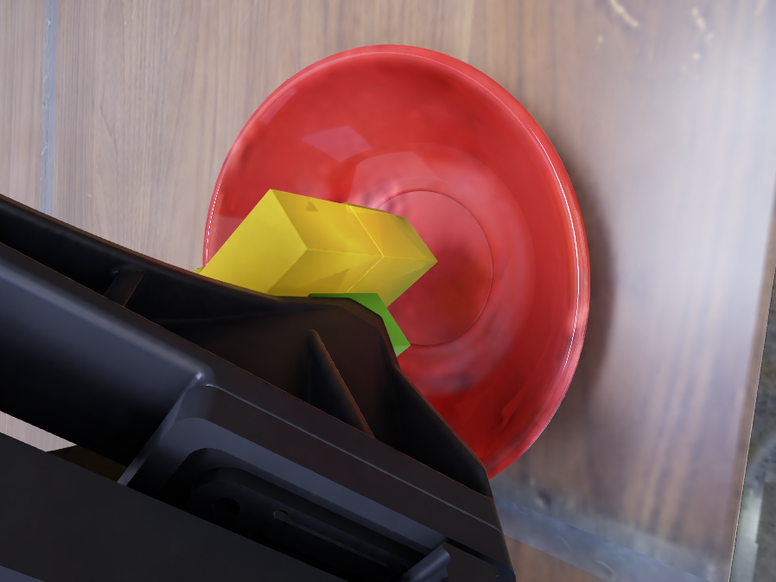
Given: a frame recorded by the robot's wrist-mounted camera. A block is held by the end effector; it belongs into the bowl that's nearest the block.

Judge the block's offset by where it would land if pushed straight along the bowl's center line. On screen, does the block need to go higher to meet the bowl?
Yes
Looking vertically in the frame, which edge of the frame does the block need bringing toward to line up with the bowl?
The top edge
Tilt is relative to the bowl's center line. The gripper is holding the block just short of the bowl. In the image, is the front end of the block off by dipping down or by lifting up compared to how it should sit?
down
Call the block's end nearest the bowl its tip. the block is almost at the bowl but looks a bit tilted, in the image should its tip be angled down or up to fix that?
its tip should be angled up.
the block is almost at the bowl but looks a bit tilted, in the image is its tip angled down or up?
its tip is angled down.
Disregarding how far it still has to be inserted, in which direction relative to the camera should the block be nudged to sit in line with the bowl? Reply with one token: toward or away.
away
